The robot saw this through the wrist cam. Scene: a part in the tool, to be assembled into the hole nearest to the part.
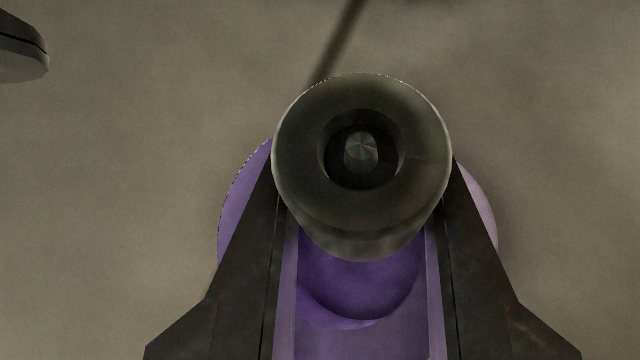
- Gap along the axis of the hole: 3 mm
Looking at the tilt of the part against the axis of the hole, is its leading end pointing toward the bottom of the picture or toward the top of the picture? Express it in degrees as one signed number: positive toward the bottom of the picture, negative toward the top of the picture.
+15
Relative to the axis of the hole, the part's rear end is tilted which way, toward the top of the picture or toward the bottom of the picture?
Up
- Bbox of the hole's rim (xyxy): [263, 164, 422, 330]
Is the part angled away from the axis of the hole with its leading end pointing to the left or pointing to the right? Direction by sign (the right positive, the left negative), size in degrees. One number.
-14
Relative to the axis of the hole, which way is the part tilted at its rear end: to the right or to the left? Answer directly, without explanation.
Right
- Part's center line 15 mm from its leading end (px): (360, 161)
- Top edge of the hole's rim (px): (340, 164)
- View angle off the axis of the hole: 16°
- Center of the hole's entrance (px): (340, 246)
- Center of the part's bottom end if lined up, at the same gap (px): (334, 246)
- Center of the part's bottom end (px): (361, 200)
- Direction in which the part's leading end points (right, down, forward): [0.06, 0.33, 0.94]
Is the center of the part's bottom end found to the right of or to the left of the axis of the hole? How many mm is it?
Right, 4 mm
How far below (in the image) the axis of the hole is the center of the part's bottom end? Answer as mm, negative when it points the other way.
-6
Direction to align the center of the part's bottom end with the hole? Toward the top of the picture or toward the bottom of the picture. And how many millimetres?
Down, 6 mm
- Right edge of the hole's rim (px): (422, 246)
